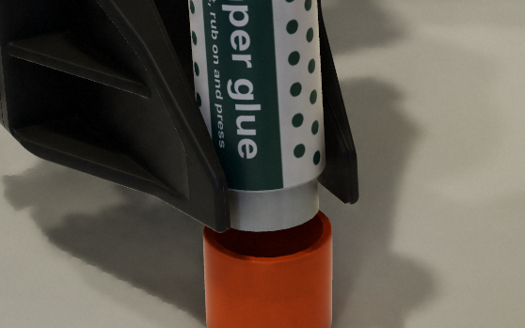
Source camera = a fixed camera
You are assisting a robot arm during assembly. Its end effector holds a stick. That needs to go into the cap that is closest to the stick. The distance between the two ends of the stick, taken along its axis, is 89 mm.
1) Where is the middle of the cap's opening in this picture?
[267, 228]

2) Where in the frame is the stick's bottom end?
[266, 210]

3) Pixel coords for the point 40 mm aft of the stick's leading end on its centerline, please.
[255, 40]

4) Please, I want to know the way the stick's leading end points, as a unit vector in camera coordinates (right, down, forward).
[0.06, 0.91, 0.40]

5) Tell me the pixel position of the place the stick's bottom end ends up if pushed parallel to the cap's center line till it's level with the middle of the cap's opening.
[266, 228]

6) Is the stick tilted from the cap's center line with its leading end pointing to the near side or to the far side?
near side

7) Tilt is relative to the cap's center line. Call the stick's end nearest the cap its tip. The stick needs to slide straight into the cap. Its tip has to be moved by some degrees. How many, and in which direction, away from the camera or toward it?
7.2 degrees, away from the camera.

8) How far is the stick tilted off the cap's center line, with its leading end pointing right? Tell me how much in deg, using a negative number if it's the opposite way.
2.4

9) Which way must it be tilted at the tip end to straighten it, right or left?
left
